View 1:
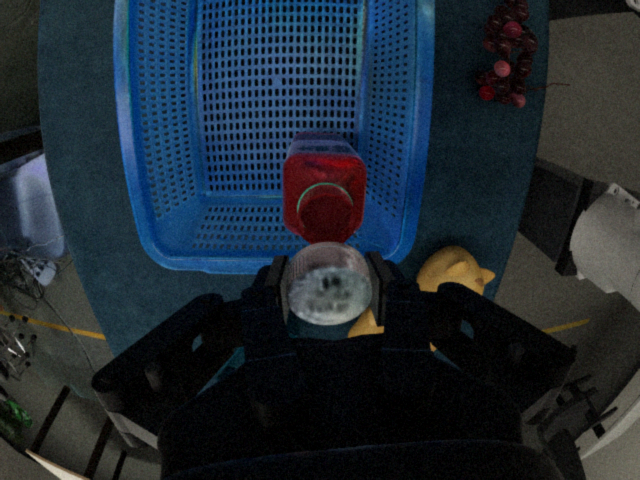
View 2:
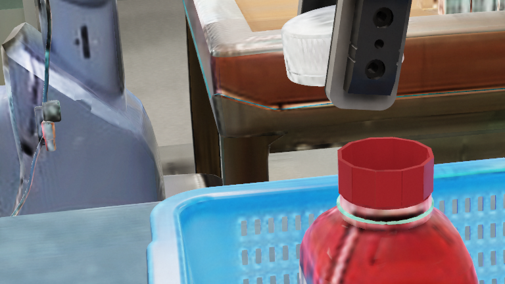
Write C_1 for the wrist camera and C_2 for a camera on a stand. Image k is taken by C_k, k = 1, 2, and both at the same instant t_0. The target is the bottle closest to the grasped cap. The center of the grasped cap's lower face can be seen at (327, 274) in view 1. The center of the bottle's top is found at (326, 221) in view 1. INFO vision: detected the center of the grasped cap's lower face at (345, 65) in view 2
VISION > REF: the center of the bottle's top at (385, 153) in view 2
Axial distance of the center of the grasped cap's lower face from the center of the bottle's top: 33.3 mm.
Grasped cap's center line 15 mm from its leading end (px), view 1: (329, 296)
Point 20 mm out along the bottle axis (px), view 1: (328, 237)
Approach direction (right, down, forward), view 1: [-0.03, -0.45, 0.89]
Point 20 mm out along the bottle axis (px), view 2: (385, 99)
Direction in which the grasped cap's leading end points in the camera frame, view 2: [0.18, 0.91, 0.37]
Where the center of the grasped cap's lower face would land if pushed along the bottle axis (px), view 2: (346, 156)
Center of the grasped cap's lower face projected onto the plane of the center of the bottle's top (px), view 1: (324, 243)

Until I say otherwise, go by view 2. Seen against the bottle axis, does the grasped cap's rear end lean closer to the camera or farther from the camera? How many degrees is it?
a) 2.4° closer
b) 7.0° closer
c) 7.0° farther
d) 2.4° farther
a

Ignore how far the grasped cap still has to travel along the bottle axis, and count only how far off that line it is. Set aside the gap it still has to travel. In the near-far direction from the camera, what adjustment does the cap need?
Move it farther from the camera.

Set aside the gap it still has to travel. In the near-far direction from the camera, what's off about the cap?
It's too near the camera.

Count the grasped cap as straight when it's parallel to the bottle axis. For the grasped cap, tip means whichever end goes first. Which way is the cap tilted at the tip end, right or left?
Right

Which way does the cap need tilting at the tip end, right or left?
Left

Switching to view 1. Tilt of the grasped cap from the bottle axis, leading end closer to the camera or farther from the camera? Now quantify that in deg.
Closer, 7.8°

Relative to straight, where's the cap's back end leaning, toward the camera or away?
It's leaning away from the camera.
